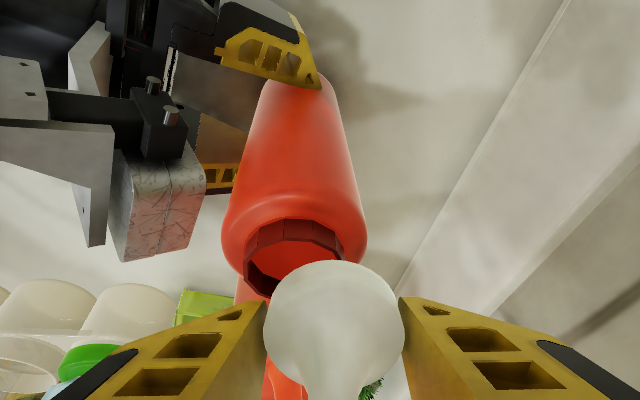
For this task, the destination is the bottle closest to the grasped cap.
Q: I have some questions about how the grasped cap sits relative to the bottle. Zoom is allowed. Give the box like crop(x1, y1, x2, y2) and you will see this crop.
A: crop(190, 130, 460, 400)
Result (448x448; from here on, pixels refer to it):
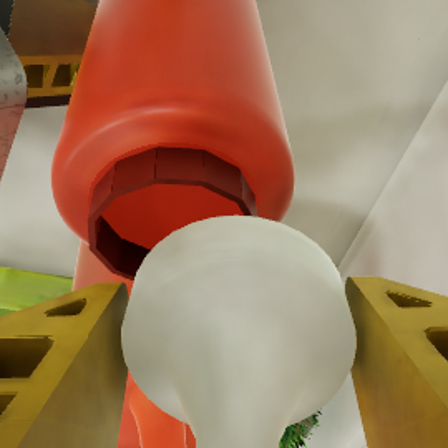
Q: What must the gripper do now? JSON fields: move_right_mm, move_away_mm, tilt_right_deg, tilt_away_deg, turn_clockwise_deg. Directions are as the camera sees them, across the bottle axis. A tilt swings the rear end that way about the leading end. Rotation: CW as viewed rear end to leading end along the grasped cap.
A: {"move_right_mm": -12.1, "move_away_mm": -5.4, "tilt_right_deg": 5, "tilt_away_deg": 18, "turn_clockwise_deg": 0}
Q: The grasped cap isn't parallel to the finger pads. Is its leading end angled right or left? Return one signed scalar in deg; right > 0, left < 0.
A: 1.6
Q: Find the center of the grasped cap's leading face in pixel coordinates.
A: [237, 302]
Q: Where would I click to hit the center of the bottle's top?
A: [173, 239]
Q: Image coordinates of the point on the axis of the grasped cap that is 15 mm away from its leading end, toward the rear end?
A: [237, 366]
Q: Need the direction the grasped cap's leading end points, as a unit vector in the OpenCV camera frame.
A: [0.04, -0.36, 0.93]
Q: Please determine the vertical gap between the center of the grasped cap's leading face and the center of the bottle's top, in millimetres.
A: 11.4
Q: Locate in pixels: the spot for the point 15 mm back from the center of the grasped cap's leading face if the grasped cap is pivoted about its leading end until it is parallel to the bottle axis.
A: [244, 383]
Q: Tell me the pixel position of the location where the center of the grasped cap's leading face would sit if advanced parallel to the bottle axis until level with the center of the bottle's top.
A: [232, 253]
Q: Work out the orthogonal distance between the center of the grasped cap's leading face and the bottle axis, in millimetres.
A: 13.2
